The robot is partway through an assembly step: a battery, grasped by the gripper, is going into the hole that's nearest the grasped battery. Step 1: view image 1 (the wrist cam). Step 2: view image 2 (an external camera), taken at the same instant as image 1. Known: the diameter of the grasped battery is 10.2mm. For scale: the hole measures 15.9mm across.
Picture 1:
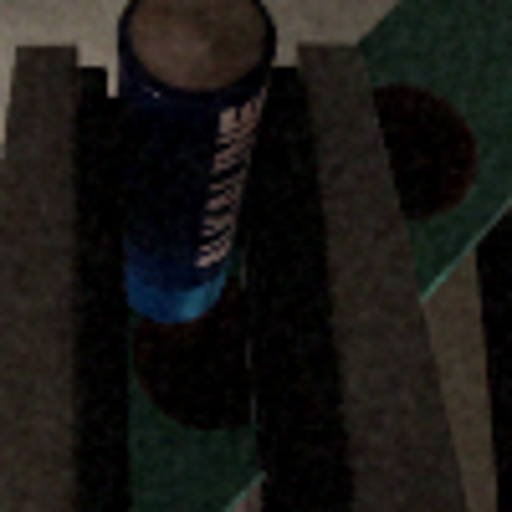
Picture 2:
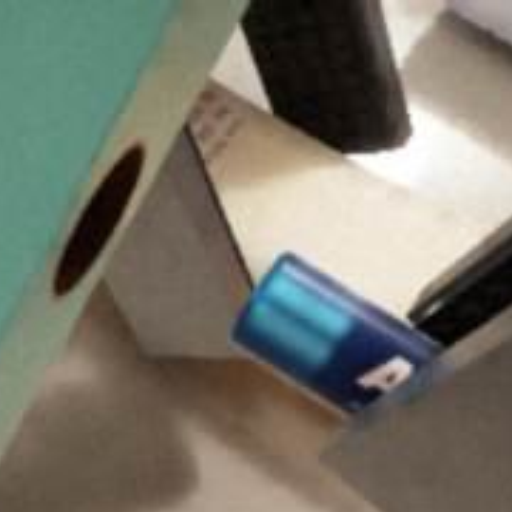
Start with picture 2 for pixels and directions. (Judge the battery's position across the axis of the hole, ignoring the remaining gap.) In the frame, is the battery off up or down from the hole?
up
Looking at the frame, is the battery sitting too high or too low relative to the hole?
Too high
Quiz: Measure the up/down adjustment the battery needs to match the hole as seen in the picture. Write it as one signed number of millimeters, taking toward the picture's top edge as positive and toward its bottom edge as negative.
-1.5 mm
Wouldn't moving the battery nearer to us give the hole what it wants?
Yes
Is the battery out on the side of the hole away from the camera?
Yes
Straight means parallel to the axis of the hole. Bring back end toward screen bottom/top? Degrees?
Toward screen top, 2°
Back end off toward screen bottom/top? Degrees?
Toward screen bottom, 2°
